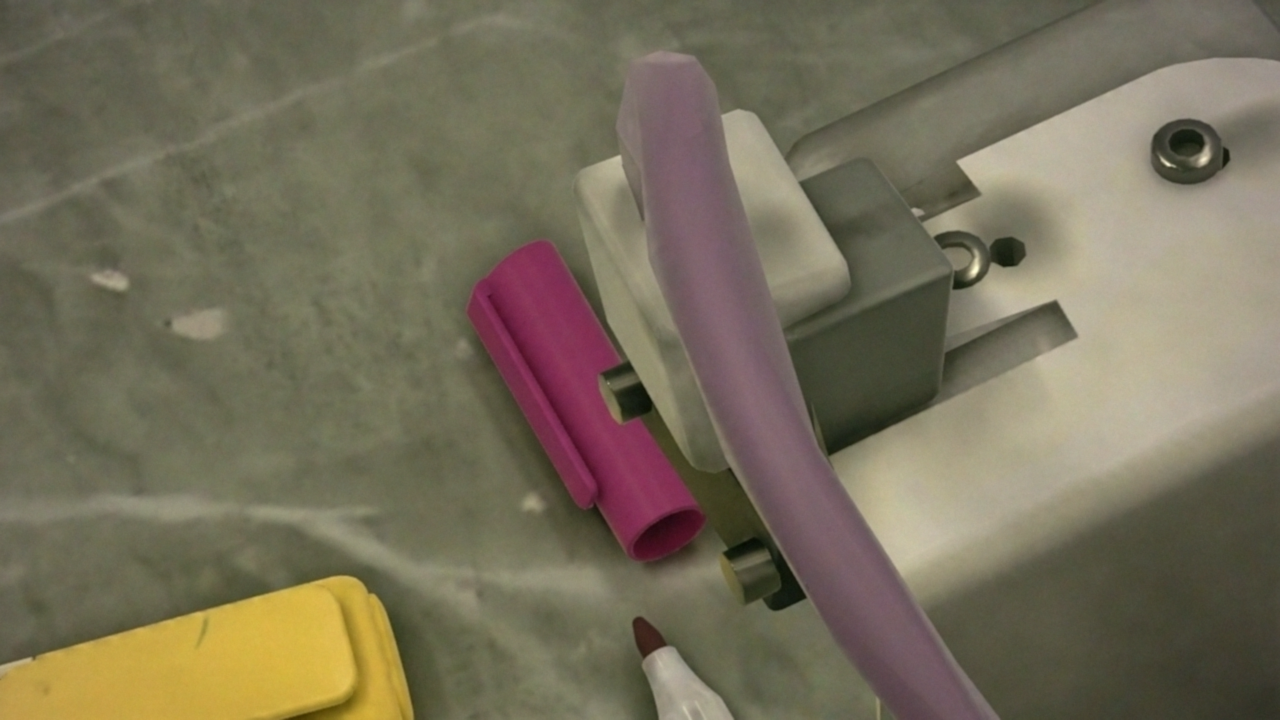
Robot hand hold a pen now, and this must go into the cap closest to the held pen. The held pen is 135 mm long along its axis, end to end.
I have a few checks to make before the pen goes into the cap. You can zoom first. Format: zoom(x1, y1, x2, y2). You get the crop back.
zoom(450, 360, 800, 710)
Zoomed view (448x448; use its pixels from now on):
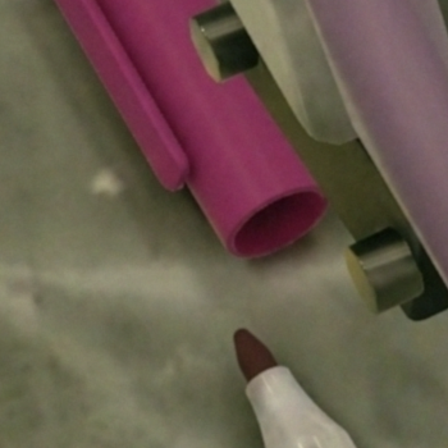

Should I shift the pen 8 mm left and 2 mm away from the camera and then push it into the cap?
No. That move goes the wrong way. Move the pen 8 mm right and 2 mm away from the camera. Then guide it straight in.

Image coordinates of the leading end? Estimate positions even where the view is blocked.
(238, 330)

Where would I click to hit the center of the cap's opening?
(279, 222)

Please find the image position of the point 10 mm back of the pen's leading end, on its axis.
(289, 419)

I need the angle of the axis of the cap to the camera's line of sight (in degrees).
65°

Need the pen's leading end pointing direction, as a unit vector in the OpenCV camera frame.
[-0.46, -0.77, 0.44]

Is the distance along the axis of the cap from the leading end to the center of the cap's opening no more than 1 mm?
no

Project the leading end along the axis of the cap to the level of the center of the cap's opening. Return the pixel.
(197, 259)
